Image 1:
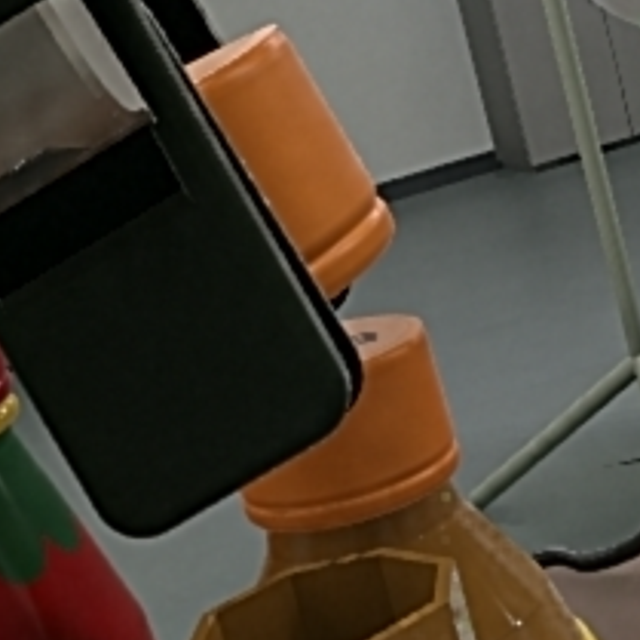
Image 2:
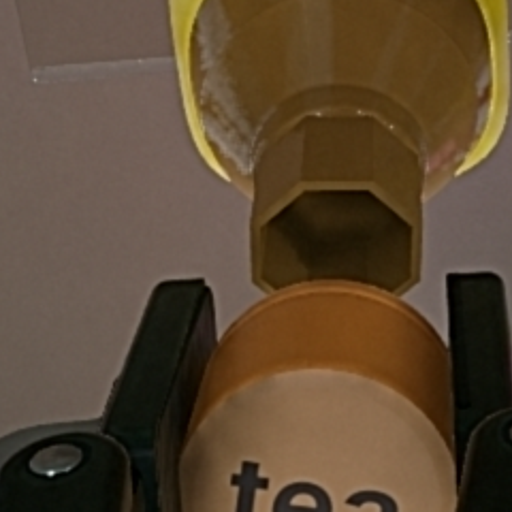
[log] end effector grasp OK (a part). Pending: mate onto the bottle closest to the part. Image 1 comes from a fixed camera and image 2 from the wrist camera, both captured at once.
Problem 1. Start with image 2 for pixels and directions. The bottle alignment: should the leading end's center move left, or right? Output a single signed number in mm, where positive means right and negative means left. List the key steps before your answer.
Leading end at [332, 397], bottle at [336, 253]
Gap along the axis ≈ 26.9 mm
Pushed straight on, it lands at [337, 254]
Its miss has a component of 1.3 px right
Scale that way ≈ 7.13 px/mm
Offset = 1.3 / 7.13 = 0.2 mm
Answer: -0.2
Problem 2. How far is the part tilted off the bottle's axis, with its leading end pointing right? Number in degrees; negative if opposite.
3
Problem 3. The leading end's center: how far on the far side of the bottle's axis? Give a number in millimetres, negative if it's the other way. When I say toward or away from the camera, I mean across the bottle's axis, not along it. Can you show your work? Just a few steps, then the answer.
Image 2: leading end at [332, 397], bottle at [336, 253]
Image 1: leading end at [243, 318], bottle at [320, 607]
Let g be the gap along the axis, d the offset away from image 2's camera, and s the offset to the right in image 2
s ≈ 0.2 mm
In image 2 it looks 16.8 mm out along the axis: 0.62 g + 0.79 d = 16.8
In image 1 it looks 25.4 mm out along the axis: 0.94 g - 0.08 d + 0.33 s = 25.4
Solving: g = 27.0 mm, d = 0.1 mm
Answer: 0.1
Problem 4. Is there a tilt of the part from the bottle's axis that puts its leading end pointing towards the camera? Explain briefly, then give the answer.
If it were straight, the part would be seen about 44° from end-on
It's seen about 30° from end-on
Its tail end leans 44 - 30 = 14° towards the camera, so its leading end points away from the camera
Answer: no
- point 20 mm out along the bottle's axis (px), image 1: [262, 395]
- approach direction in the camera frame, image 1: [0.25, 0.96, 0.14]
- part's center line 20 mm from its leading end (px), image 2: [317, 498]
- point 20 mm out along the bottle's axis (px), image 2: [332, 354]
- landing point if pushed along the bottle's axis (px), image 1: [323, 606]
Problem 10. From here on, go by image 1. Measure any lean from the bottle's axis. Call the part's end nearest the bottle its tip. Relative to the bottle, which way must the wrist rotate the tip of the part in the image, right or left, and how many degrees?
Left, 14 degrees
